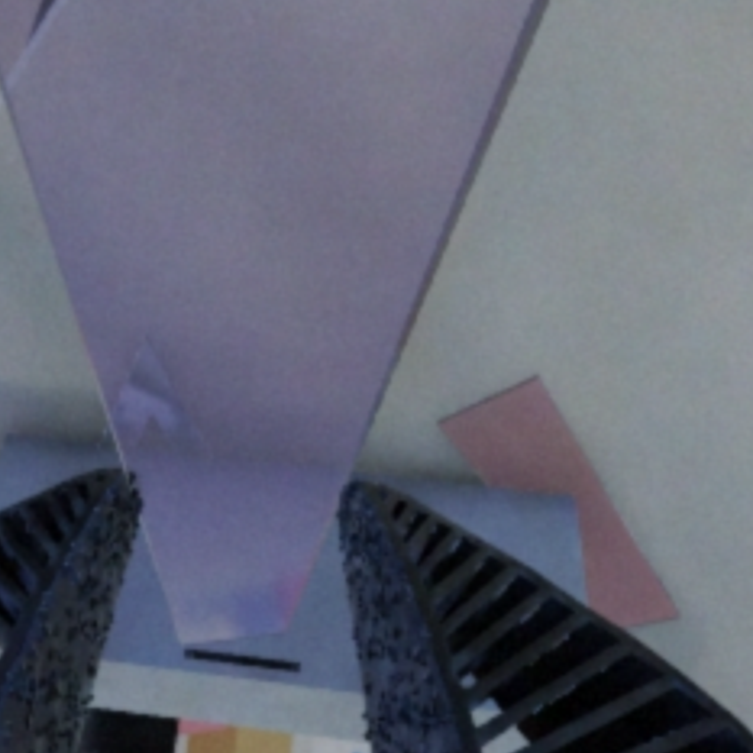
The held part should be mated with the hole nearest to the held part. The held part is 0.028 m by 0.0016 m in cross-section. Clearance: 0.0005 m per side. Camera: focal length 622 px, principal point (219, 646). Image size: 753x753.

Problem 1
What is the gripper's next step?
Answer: Swing the held part's back end 11 degrees away from the viewer, pivoting on its leading end. Twist it 15 degrees clockwise, as seen from its back end. Move the held part 2.9 mm to the right and 1.5 mm toward the viewer. Then guide it straight in.

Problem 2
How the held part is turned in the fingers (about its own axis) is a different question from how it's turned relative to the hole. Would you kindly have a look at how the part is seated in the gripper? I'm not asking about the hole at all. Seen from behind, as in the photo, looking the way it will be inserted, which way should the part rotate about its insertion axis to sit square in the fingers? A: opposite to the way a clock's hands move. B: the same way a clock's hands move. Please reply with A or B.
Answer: B

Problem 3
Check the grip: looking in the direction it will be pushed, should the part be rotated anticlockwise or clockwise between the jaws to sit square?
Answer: It should be rotated clockwise between the jaws.

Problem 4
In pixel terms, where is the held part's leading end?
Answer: (232, 638)

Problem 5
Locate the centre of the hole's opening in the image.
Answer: (241, 660)

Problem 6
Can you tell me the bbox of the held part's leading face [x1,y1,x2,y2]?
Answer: [181, 629, 284, 647]

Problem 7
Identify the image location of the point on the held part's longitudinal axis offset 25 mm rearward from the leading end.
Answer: (234, 615)

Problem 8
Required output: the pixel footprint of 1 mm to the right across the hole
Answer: 3.5

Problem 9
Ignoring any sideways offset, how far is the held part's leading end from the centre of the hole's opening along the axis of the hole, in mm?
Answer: 11.4 mm

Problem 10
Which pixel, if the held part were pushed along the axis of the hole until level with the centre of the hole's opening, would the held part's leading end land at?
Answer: (231, 654)

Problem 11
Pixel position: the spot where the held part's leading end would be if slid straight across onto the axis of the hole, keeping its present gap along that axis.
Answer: (243, 644)
